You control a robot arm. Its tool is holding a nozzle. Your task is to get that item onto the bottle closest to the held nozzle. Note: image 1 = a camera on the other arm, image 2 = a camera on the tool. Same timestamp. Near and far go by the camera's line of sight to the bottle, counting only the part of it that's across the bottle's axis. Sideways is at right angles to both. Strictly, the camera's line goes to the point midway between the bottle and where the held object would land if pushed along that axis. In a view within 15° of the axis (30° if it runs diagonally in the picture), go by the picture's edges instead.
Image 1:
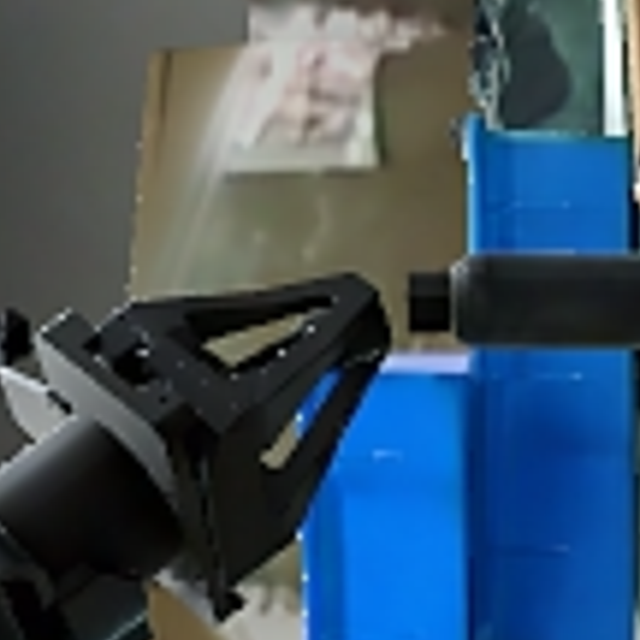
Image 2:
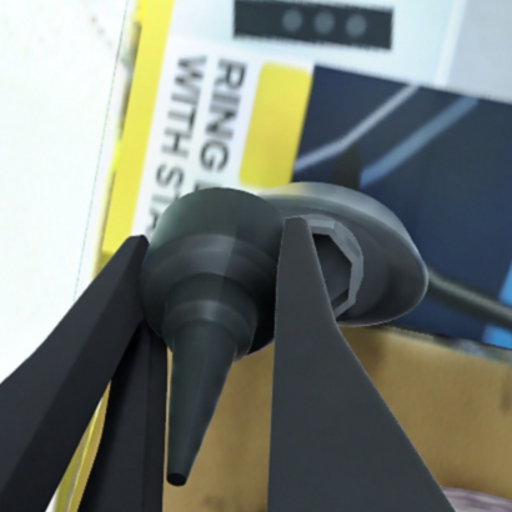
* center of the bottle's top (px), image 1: (408, 302)
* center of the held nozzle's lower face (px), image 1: (375, 313)
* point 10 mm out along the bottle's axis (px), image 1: (376, 303)
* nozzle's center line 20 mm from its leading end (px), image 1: (319, 335)
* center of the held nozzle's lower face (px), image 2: (224, 249)
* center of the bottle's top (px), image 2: (306, 276)
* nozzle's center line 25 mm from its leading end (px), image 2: (205, 340)
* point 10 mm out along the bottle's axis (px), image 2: (302, 284)
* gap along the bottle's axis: 11.3 mm
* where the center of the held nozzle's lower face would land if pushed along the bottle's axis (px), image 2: (235, 242)
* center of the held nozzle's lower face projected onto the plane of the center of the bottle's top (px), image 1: (410, 312)

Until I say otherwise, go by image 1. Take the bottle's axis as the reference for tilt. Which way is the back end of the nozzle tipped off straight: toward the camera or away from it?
The back end is tipped toward the camera.

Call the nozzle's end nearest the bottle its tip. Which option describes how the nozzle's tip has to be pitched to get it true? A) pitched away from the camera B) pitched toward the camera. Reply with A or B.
B

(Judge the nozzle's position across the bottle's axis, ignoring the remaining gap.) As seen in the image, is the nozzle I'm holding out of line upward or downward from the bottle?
downward

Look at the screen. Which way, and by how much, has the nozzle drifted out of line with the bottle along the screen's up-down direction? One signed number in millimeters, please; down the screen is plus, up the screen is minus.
+3.3 mm

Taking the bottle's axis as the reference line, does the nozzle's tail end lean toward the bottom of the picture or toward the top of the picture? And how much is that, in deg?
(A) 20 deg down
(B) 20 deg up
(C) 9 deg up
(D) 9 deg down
A

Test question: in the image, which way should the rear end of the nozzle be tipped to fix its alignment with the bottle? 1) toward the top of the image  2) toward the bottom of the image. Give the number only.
1

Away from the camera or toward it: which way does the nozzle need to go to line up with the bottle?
toward

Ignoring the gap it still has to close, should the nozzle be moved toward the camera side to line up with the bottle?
Yes

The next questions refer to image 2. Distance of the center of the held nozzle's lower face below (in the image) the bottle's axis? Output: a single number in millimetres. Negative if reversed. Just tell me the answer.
-6.3

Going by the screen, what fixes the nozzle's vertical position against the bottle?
Bring it lower

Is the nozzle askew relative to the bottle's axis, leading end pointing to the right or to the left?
left

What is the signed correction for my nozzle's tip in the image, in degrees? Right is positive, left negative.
2°
